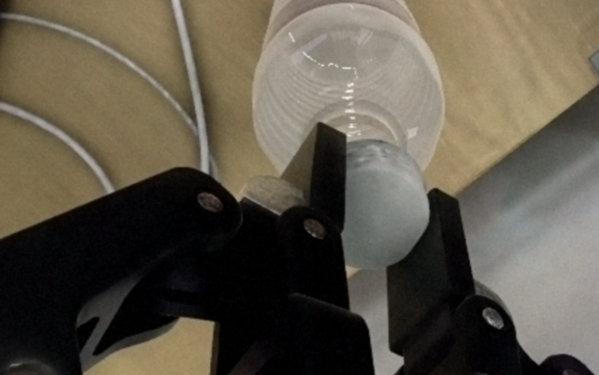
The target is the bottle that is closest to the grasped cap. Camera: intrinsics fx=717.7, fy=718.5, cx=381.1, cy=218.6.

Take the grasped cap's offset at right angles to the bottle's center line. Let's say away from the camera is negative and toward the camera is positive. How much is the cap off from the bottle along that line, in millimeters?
+5 mm
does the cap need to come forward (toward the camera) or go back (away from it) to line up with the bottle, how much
back, 5 mm
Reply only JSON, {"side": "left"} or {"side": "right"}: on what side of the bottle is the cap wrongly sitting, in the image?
{"side": "right"}
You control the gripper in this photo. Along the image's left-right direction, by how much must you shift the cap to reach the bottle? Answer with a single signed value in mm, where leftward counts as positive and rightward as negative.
+2 mm
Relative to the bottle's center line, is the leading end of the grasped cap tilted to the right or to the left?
left
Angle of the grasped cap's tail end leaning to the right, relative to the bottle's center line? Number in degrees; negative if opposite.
3
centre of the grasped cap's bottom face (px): (365, 196)
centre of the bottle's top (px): (354, 156)
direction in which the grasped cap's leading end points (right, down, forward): [-0.13, -0.45, 0.89]
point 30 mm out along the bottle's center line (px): (359, 205)
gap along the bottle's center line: 35 mm
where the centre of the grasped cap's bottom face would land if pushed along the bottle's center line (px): (358, 140)
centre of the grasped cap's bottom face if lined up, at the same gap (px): (360, 214)
